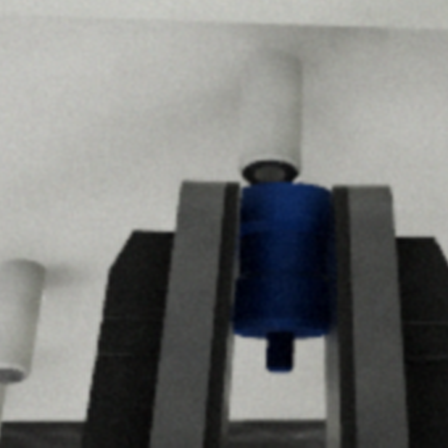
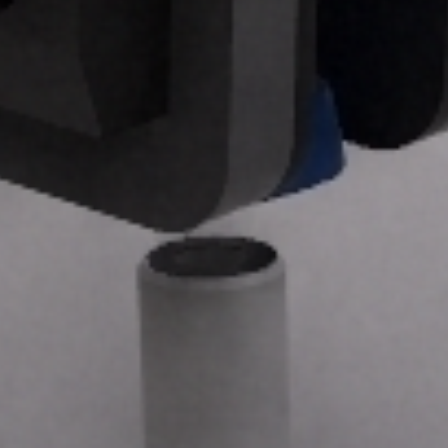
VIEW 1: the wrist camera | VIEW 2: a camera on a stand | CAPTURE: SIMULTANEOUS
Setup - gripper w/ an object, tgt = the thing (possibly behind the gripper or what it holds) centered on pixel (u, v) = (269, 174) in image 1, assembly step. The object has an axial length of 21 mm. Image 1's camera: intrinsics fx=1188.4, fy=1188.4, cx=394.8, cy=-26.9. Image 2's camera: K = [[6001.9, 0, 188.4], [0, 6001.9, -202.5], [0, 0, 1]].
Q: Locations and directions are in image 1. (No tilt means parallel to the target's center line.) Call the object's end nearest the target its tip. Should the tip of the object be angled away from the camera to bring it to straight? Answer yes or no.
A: yes

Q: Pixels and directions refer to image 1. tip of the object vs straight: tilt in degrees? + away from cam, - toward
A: -14°

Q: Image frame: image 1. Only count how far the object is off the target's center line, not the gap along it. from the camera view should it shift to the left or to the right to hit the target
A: to the left

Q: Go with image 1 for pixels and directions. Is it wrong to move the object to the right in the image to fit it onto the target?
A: Yes

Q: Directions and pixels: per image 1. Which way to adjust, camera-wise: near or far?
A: Far.

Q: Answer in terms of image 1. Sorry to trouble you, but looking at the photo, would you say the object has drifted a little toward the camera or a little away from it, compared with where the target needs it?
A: toward

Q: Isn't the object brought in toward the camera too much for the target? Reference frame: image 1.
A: Yes
